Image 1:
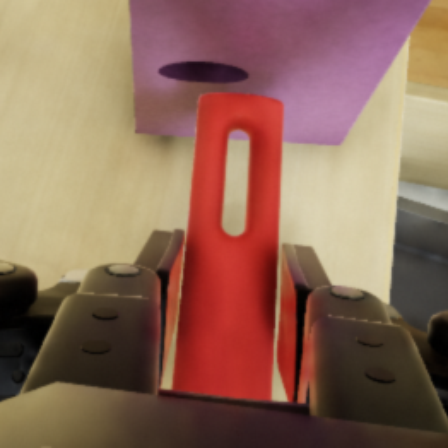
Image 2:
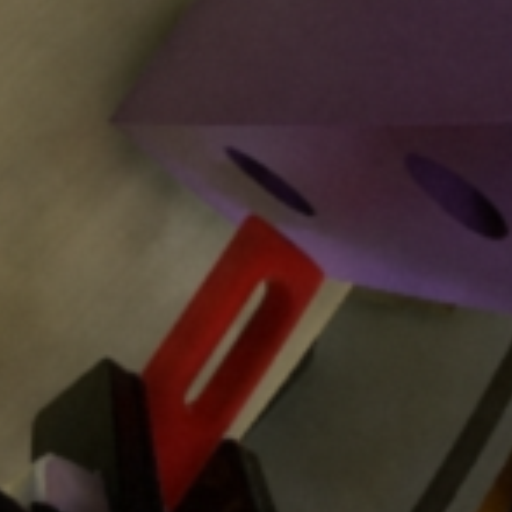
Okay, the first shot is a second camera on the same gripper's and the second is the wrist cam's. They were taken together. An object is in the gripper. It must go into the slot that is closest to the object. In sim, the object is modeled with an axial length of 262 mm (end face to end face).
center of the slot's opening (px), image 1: [203, 72]
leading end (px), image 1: [242, 96]
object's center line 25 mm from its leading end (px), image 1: [234, 190]
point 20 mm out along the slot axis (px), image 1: [200, 143]
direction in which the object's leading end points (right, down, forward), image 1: [0.08, -0.90, 0.43]
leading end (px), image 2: [293, 242]
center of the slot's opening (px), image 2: [273, 184]
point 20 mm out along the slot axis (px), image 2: [218, 278]
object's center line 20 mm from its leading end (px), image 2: [234, 332]
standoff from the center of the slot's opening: 7 mm
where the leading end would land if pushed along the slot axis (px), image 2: [309, 213]
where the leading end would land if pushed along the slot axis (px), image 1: [242, 73]
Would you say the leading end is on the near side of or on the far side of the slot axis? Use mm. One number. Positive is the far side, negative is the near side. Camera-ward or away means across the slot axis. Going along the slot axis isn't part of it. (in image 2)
5
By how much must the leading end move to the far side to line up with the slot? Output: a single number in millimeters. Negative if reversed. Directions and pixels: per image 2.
-5
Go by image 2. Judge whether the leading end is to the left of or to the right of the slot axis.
right
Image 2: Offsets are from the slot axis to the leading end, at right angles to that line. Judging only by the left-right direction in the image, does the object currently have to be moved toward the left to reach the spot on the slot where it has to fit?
Yes
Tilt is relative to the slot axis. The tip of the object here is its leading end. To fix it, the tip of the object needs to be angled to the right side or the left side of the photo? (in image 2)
It needs to be angled to the left side.
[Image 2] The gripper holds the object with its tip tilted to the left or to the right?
The tip is tilted to the right.
